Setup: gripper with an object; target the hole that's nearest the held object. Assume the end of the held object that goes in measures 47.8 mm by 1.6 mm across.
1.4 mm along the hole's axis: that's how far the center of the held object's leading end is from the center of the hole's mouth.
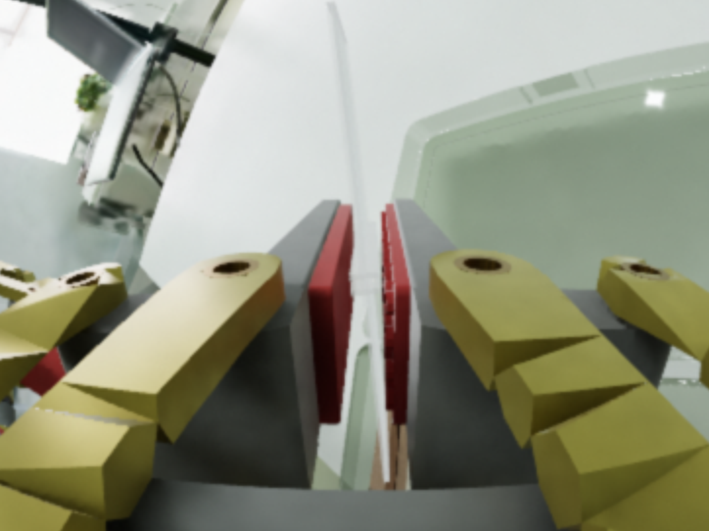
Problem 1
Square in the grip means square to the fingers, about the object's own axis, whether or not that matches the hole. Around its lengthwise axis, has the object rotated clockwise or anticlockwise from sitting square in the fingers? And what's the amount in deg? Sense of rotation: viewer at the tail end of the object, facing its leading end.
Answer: 0.4° anticlockwise
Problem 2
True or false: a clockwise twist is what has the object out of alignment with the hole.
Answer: False
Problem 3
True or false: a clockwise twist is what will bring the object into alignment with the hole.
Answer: True
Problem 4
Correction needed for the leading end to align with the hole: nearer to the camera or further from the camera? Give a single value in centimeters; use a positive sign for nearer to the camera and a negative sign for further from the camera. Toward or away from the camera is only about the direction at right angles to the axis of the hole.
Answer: 0.17
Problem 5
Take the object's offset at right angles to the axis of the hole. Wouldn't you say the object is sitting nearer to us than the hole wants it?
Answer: No
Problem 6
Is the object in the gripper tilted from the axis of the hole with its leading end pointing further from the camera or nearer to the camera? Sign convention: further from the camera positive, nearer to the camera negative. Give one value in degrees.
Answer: 0.9
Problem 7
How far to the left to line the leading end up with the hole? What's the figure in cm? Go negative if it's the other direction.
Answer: -0.28
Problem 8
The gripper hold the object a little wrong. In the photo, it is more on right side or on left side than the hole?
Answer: Left side
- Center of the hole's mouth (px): (394,434)
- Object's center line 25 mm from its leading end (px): (377,357)
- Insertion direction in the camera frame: [0.10, 0.89, 0.44]
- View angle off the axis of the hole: 51.1°
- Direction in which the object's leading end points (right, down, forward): [0.11, 0.88, 0.46]
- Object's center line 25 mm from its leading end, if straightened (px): (379,357)
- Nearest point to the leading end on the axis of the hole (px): (394,431)
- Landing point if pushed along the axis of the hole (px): (385,431)
